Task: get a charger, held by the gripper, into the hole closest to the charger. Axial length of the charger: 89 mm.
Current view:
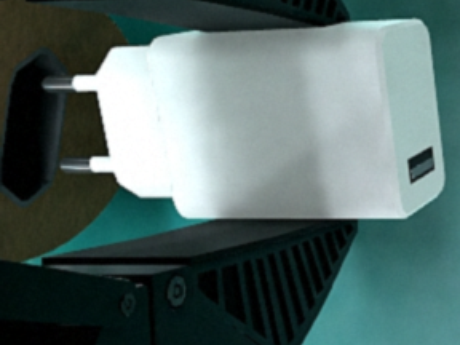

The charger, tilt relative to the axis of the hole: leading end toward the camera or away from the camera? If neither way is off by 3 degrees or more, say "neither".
neither
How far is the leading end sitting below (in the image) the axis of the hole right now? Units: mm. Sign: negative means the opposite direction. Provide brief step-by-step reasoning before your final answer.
Leading end at [53, 125], hole at [34, 128]
Gap along the axis ≈ 5.4 mm
Pushed straight in, it lands at [35, 119]
Its miss has a component of 8.4 px up in the image
Scale that way ≈ 4.38 px/mm
Offset = 8.4 / 4.38 = 1.9 mm
Answer: -1.9
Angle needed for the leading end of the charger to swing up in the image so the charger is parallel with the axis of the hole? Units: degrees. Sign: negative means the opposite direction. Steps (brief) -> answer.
Leading end at [53, 125]
50 mm back along its center line: [248, 120]
If it were straight, that would be at [234, 177]
The difference has a component of 58.3 px up in the image
At about 4.66 px/mm, that's 58.3 / 4.66 = 12.5 mm
Its tail end leans asin(12.5 / 50) = 14° that way, so its leading end points down in the image
Answer: 14
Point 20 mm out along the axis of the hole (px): [102, 148]
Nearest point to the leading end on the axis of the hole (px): [52, 133]
